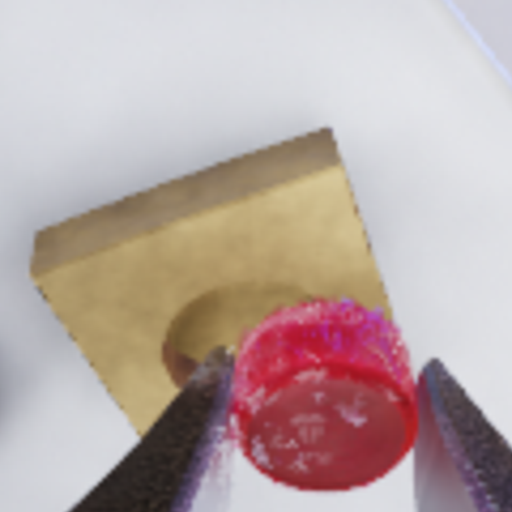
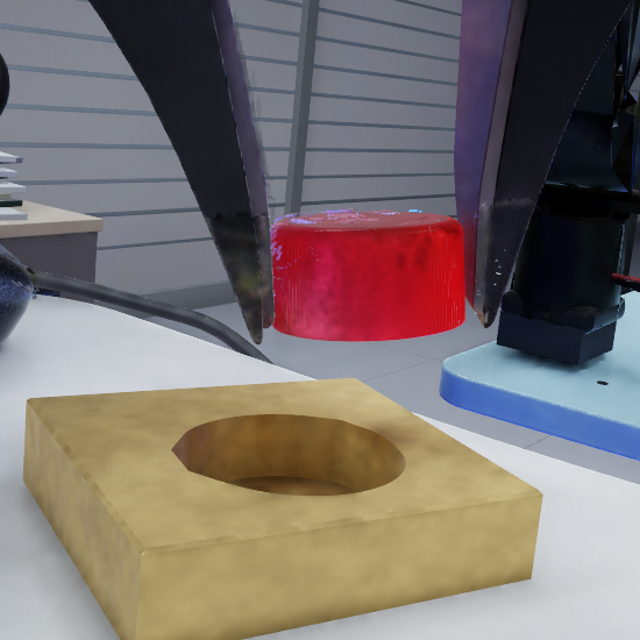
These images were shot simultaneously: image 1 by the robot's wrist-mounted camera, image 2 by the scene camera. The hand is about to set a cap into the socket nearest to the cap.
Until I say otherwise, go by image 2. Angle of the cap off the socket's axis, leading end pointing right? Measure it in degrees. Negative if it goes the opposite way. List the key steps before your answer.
Leading end at (365, 327)
10 mm back along its center line: (363, 267)
If it were straight, that would be at (371, 268)
The difference has a component of 7.8 px left
At about 6.12 px/mm, that's 7.8 / 6.12 = 1.3 mm
Its back end leans asin(1.3 / 10) = 7° that way, so its leading end points right
Answer: 7

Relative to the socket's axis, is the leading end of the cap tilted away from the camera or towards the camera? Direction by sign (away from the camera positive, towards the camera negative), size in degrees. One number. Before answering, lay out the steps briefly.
Leading end at (365, 327)
10 mm back along its center line: (363, 267)
If it were straight, that would be at (371, 268)
The difference has a component of 0.4 px away from the camera
At about 1.08 px/mm, that's 0.4 / 1.08 = 0.4 mm
Its back end leans asin(0.4 / 10) = 2° that way, so its leading end points towards the camera
Answer: -2

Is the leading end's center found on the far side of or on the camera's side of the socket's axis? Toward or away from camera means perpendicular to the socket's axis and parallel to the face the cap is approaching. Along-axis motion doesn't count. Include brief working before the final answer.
Image 2: leading end at (365, 327), socket at (292, 450)
Image 1: leading end at (320, 362), socket at (249, 348)
Let g be the gap along the axis, d the offset away from image 2's camera, and s the offset to the right in image 2
s ≈ 9.6 mm
In image 2 it looks 21.0 mm out along the axis: 0.94 g + 0.34 d - 0.01 s = 21.0
In image 1 it looks 4.0 mm out along the axis: 0.69 g - 0.71 d + 0.17 s = 4.0
Solving: g = 17.5 mm, d = 13.7 mm
Answer: far side

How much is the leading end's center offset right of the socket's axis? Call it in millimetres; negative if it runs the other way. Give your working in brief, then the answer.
Leading end at (365, 327), socket at (292, 450)
Gap along the axis ≈ 17.5 mm
Pushed straight in, it lands at (354, 427)
Its miss has a component of 59.5 px right
Scale that way ≈ 6.21 px/mm
Offset = 59.5 / 6.21 = 9.6 mm
Answer: 9.6

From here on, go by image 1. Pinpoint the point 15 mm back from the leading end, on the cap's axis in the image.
(322, 420)

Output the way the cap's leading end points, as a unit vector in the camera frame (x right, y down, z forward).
[-0.02, -0.69, 0.72]

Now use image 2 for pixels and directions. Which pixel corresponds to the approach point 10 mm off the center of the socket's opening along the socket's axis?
(298, 388)

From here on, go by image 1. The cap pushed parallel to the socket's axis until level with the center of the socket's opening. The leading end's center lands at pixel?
(308, 299)

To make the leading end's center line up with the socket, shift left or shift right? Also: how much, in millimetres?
left, 13.1 mm

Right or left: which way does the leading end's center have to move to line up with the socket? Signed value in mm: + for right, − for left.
-13.1
